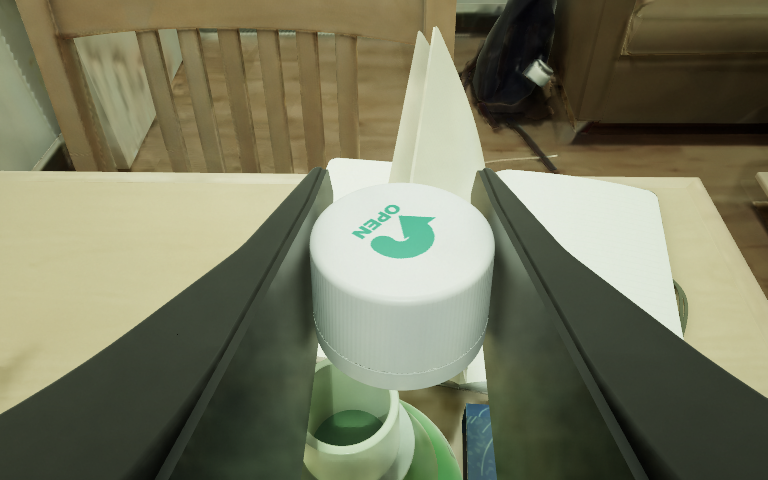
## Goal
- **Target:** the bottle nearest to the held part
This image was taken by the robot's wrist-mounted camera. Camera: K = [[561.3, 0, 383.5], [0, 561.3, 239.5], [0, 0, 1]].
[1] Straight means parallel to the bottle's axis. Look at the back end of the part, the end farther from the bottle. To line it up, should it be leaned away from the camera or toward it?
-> Toward it

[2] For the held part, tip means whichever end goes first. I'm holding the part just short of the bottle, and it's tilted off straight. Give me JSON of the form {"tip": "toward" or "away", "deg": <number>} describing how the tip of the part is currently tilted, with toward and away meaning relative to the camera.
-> {"tip": "toward", "deg": 5}

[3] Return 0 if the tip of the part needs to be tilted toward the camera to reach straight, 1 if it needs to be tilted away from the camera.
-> 1

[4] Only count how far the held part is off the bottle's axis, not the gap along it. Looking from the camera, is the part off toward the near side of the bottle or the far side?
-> Near side

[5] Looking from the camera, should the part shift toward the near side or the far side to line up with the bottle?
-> Far side

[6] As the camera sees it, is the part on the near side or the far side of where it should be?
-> the near side

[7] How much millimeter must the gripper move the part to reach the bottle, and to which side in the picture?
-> 12.5 mm to the left

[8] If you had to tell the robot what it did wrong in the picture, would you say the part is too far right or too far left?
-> I'd say it's too far right.

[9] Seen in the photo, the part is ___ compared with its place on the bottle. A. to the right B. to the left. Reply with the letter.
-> A
